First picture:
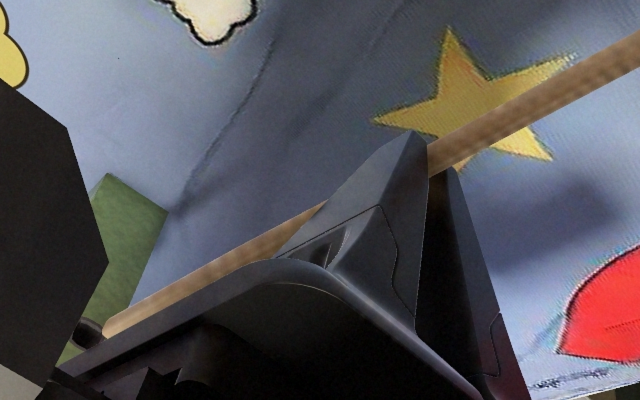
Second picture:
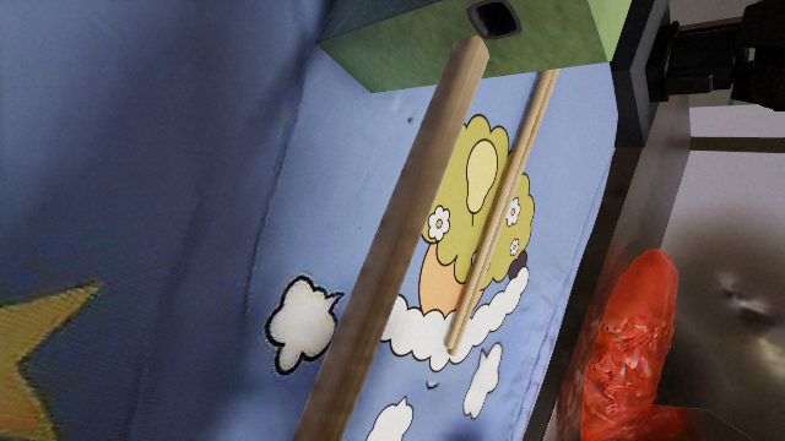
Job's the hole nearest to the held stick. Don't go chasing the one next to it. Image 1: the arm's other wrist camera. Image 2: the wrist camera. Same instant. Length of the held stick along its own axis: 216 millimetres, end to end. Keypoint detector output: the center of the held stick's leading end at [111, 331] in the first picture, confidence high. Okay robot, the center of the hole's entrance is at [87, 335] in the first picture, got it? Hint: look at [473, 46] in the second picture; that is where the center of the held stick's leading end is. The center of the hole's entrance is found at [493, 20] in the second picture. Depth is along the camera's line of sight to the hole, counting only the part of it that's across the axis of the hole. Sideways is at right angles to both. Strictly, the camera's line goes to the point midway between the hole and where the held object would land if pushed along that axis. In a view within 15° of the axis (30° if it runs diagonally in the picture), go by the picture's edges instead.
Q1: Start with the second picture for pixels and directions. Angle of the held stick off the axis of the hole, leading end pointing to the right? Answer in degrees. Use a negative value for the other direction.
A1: 0
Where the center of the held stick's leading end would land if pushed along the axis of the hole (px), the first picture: [96, 342]

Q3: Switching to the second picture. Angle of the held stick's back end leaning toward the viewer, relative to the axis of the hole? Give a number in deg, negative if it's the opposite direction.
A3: +6
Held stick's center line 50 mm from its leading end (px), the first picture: [205, 280]
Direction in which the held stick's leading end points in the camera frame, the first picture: [-0.67, 0.38, 0.64]
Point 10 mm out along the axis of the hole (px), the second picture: [478, 59]
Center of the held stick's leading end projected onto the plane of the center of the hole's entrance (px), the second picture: [489, 6]

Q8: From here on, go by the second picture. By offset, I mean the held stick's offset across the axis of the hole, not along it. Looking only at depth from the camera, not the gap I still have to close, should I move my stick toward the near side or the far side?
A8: Toward the far side.
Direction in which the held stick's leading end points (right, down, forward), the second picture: [0.36, -0.90, 0.25]
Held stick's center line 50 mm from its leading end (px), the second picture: [383, 271]
